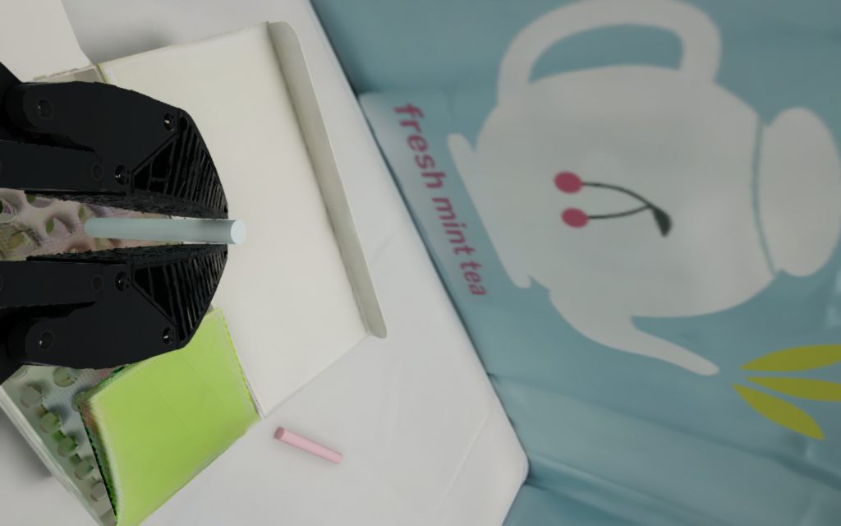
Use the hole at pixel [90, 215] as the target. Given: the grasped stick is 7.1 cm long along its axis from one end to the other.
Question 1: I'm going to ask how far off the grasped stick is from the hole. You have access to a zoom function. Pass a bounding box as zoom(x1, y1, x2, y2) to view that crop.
zoom(50, 150, 170, 270)
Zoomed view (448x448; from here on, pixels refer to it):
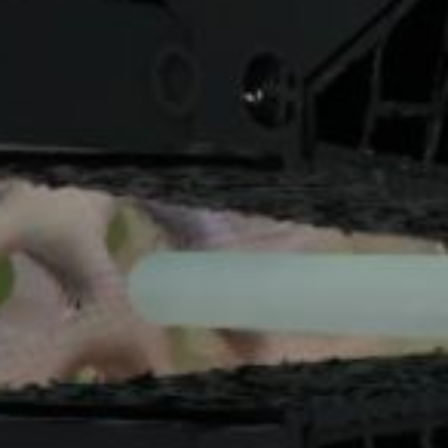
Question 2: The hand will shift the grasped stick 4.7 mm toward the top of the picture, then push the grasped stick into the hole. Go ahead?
Not yet. Tilt the grasped stick's tail end 7° toward the bottom of the picture and 18° to the near side, pivoting on its leading end. Then make that move, and slide it straight in.
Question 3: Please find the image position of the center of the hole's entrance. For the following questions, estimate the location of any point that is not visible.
(151, 241)
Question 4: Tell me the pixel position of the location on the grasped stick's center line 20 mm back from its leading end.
(300, 292)
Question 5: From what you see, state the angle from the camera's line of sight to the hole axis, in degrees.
20
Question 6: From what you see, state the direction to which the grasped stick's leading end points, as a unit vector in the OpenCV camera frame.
[-0.94, -0.05, 0.34]
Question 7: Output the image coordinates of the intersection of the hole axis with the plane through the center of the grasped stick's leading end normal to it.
(165, 244)
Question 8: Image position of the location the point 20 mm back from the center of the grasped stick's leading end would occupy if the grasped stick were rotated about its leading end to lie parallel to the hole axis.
(237, 306)
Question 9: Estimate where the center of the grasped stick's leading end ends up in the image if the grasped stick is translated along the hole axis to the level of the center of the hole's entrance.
(144, 285)
